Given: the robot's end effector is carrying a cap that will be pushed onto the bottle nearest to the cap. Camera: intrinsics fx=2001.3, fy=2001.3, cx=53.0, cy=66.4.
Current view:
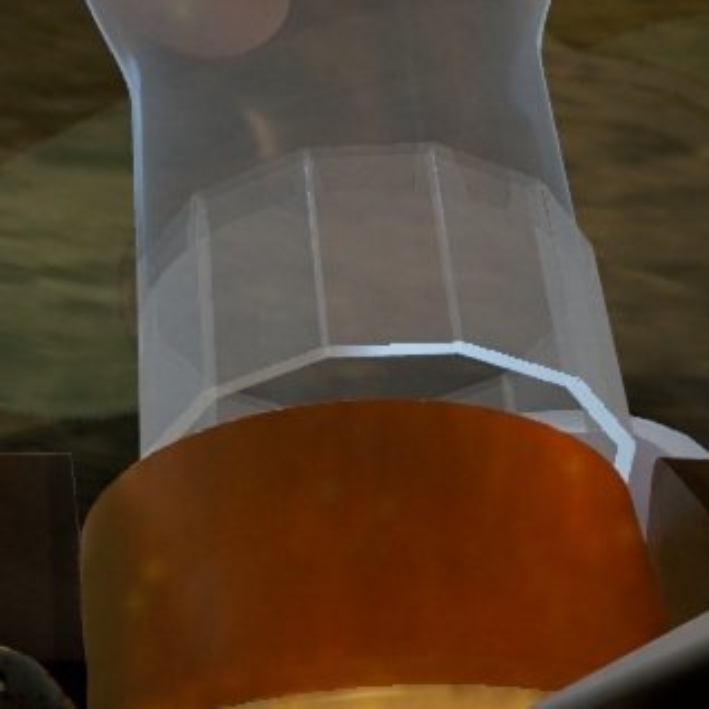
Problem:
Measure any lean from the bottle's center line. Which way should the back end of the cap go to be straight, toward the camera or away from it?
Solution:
Toward the camera, by 4°.
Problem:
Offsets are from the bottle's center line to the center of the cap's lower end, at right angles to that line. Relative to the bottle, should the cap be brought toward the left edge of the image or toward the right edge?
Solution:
It should be brought toward the right edge.
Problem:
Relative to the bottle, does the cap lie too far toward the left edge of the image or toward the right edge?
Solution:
It lies too far toward the left edge.
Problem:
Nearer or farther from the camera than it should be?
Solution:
farther
